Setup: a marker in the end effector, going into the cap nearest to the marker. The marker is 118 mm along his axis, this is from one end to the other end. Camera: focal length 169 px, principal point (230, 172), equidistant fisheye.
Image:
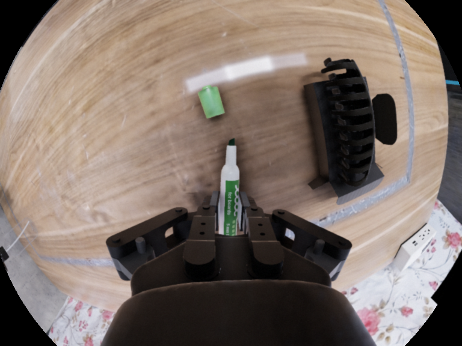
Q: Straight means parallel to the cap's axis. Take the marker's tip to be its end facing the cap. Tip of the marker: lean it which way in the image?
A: Left

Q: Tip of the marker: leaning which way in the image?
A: Right
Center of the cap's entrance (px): (215, 115)
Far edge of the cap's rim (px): (215, 115)
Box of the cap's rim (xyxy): [210, 114, 221, 117]
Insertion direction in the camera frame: [-0.29, -0.90, -0.33]
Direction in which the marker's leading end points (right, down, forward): [0.04, -0.97, -0.23]
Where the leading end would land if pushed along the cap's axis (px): (225, 112)
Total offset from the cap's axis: 8.1 mm
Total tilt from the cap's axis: 20°
